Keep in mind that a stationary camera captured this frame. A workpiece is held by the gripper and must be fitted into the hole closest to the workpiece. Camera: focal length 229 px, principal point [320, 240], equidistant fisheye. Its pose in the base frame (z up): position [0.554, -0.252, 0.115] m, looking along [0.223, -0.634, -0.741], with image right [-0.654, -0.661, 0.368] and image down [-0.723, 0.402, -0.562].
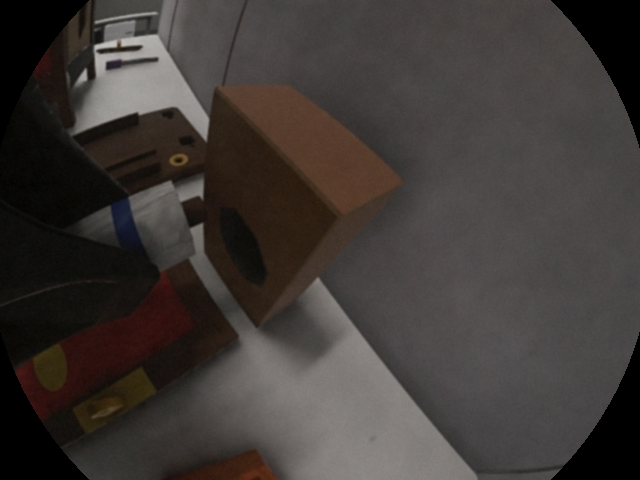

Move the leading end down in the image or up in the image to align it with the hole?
down
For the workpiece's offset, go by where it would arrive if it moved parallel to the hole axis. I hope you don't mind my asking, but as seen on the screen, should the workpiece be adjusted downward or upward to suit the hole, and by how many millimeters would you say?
Downward, 17 mm
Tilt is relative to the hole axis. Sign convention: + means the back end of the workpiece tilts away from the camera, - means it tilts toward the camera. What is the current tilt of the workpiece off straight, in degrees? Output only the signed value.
+4
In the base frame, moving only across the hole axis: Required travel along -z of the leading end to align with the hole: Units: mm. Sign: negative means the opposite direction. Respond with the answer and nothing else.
8
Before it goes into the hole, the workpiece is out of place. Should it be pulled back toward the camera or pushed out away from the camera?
Pulled back
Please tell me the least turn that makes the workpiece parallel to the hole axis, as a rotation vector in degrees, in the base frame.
[3, 0, 3]
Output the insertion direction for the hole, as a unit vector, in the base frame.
[0.00, -1.00, 0.00]
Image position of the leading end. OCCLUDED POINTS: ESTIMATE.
[202, 208]
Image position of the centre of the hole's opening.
[240, 247]
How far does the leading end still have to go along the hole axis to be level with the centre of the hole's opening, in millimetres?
6 mm
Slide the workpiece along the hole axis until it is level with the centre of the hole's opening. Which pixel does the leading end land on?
[219, 201]
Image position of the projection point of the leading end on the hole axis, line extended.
[224, 256]
